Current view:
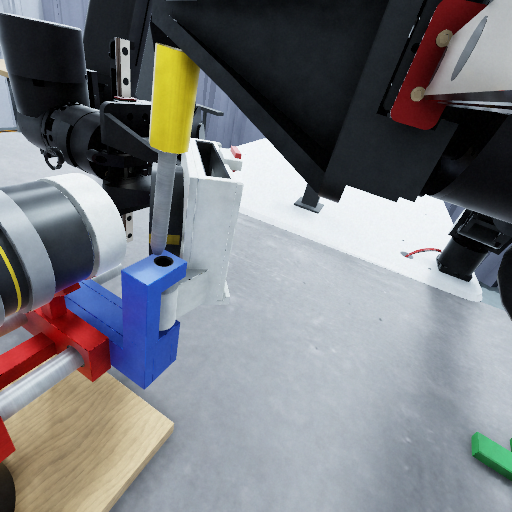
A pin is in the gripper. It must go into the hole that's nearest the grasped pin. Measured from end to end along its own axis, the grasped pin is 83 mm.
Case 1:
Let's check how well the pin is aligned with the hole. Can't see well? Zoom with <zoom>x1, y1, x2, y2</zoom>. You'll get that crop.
<zoom>110, 180, 210, 280</zoom>
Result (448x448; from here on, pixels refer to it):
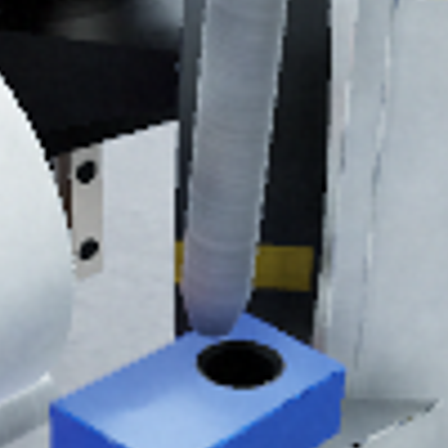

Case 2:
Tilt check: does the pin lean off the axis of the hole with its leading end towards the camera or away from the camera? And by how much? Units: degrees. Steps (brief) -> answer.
If it were straight, the pin would be seen about 56° from end-on
It's seen about 54° from end-on
Its top leans 56 - 54 = 2° towards the camera, so its leading end points away from the camera
Final answer: Away, 2°

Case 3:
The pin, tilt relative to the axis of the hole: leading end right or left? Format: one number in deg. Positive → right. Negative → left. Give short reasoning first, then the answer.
Leading end at (212, 329)
30 mm back along its center line: (239, 74)
If it were straight, that would be at (222, 67)
The difference has a component of 17.5 px right
At about 11.1 px/mm, that's 17.5 / 11.1 = 1.6 mm
Its top leans asin(1.6 / 30) = 3° that way, so its leading end points left
Final answer: -3

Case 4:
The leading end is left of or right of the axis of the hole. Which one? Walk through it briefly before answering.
Leading end at (212, 329), hole at (241, 364)
Gap along the axis ≈ 2.7 mm
Pushed straight in, it lands at (211, 349)
Its miss has a component of 30.4 px left
Scale that way ≈ 9.76 px/mm
Offset = 30.4 / 9.76 = 3.1 mm
Final answer: Left

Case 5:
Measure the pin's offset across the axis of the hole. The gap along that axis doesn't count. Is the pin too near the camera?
No

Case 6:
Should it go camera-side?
Yes.

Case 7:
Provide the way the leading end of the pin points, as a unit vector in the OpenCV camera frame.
[-0.27, 0.80, 0.53]

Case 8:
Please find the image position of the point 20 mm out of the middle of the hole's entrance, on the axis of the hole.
(249, 199)
